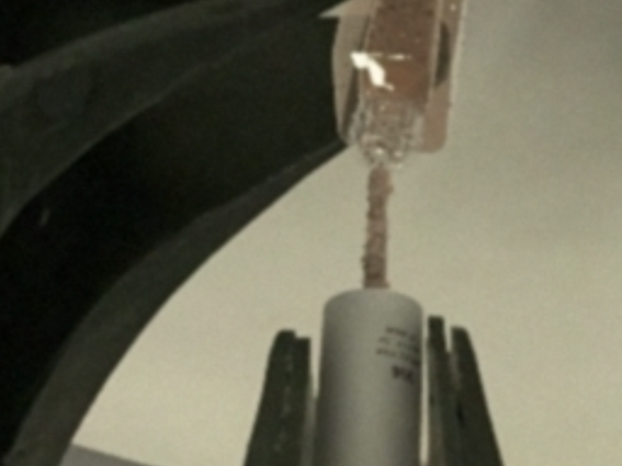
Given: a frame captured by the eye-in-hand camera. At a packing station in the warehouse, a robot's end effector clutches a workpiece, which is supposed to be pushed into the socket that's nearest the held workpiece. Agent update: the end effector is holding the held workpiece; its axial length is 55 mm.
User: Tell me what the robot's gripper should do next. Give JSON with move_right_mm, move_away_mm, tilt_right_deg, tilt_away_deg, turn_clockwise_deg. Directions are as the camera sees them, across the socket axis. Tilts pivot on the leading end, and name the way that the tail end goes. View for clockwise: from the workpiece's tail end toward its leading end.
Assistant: {"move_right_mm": -0.3, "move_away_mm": -1.9, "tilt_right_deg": -6, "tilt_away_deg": 0, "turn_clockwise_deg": 0}
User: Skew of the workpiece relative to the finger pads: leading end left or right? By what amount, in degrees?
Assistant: 1° right
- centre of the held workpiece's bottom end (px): (380, 169)
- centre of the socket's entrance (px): (381, 156)
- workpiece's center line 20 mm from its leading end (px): (375, 279)
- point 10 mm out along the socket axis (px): (372, 207)
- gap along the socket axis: 1.3 mm
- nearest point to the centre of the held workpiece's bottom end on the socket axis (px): (380, 162)
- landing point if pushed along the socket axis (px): (381, 163)
